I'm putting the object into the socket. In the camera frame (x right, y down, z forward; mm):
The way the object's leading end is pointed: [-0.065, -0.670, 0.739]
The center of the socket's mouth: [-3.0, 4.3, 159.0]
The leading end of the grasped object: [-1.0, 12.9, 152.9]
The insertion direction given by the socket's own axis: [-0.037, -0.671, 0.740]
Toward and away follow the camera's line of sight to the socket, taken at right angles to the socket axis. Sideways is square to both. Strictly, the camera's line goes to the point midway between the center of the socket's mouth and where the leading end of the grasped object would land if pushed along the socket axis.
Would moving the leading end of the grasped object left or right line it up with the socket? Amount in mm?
left, 1.6 mm

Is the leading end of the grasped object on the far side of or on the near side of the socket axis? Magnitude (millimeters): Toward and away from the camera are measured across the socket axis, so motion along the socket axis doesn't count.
far side, 2.3 mm

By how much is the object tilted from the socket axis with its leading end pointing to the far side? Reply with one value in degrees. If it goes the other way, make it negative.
0

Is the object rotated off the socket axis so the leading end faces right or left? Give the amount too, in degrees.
left, 2 degrees
